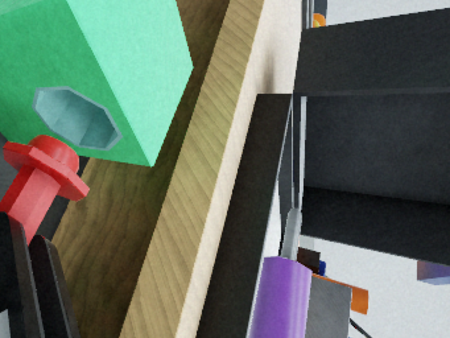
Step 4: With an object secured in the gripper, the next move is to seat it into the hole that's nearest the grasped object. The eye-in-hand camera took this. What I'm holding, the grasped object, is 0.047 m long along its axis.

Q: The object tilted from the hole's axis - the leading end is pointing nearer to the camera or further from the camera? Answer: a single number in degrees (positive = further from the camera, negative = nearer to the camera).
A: -4.2

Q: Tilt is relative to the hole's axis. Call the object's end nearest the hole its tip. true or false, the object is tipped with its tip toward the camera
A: true

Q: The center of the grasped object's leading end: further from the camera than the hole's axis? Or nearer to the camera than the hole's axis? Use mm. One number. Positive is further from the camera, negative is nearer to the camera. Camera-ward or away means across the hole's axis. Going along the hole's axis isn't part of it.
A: -3

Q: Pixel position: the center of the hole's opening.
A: (74, 120)

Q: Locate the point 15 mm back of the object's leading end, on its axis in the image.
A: (34, 188)

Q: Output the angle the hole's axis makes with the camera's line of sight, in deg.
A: 60.3

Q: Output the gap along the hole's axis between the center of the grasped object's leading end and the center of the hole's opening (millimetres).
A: 13

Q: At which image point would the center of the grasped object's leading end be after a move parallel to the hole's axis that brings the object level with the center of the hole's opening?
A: (75, 117)

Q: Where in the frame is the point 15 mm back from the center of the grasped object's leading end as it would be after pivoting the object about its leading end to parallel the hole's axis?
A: (34, 188)
